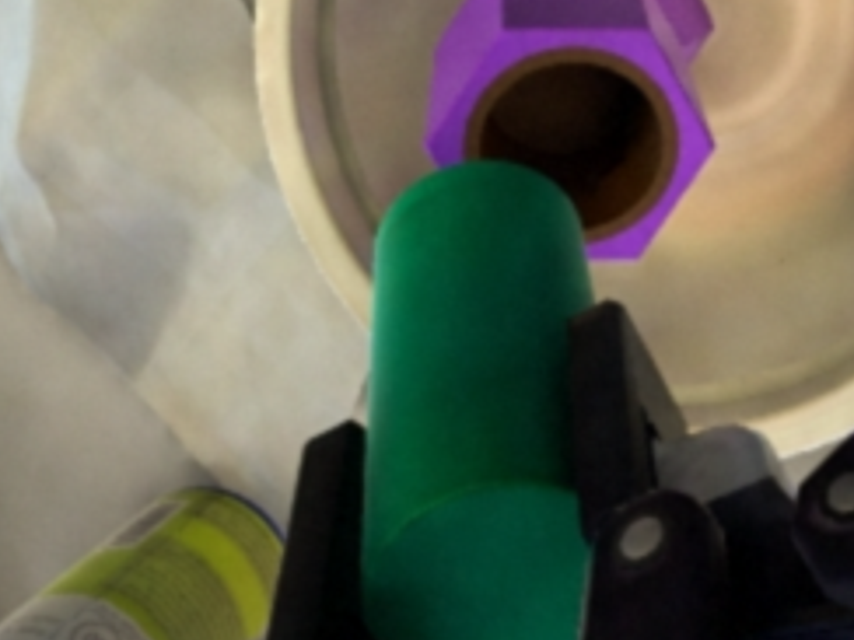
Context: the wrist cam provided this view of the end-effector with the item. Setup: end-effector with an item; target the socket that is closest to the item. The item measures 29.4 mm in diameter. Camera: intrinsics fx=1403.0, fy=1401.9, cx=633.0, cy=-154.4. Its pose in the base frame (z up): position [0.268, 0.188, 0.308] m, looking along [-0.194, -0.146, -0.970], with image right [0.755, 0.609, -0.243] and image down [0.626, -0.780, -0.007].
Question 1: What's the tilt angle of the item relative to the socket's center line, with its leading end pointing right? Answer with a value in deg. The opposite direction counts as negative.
-3.2
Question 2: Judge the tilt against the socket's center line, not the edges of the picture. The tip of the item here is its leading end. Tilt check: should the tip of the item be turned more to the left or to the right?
right
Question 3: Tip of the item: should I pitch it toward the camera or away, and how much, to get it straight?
Away, 6.4°
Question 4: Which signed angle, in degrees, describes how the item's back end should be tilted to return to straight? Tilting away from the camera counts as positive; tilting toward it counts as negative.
-6.4°
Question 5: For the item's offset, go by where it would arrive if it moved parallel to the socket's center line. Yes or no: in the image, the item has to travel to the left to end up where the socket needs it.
No
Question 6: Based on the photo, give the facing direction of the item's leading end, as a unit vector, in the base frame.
[-0.50, 0.04, -0.86]
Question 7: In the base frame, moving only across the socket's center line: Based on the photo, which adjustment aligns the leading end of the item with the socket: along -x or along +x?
+x
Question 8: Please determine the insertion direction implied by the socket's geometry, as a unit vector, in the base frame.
[-0.40, -0.02, -0.91]
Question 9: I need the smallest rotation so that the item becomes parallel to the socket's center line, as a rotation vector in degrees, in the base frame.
[-3, -6, 1]
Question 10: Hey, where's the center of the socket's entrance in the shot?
(571, 148)
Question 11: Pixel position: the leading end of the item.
(479, 248)
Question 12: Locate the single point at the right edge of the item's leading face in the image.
(582, 237)
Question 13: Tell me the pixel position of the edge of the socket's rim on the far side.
(574, 231)
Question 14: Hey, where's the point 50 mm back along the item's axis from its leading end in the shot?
(501, 525)
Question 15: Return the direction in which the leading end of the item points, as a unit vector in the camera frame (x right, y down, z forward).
[-0.15, -0.34, 0.93]
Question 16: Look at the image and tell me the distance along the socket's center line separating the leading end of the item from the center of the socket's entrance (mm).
30.6 mm
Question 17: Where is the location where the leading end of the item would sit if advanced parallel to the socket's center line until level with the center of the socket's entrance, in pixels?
(482, 152)
